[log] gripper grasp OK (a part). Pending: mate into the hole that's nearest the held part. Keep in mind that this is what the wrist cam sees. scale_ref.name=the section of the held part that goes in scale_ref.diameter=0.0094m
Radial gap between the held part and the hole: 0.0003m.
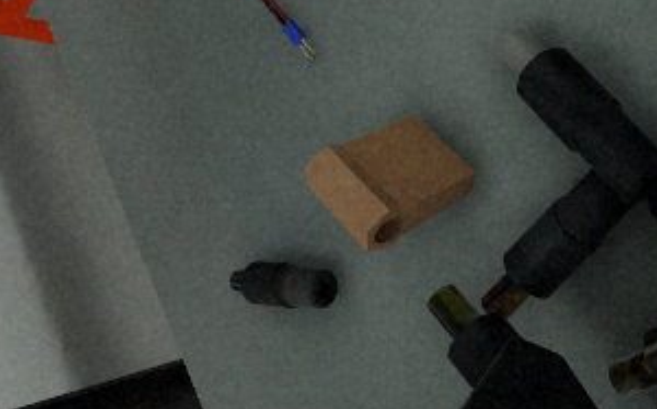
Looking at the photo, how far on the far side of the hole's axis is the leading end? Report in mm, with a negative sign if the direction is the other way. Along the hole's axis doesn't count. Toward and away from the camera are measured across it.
-2.5

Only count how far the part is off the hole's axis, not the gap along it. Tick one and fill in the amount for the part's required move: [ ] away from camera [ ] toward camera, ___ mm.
Away from camera, 2.5 mm

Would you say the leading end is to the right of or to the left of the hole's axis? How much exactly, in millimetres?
left, 1.9 mm

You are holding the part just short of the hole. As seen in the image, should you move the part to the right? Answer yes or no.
Yes
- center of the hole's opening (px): [388, 230]
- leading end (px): [440, 295]
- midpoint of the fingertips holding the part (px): [516, 372]
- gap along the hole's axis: 26.5 mm
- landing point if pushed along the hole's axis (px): [380, 231]
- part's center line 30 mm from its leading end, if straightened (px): [516, 378]
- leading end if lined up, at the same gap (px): [447, 293]
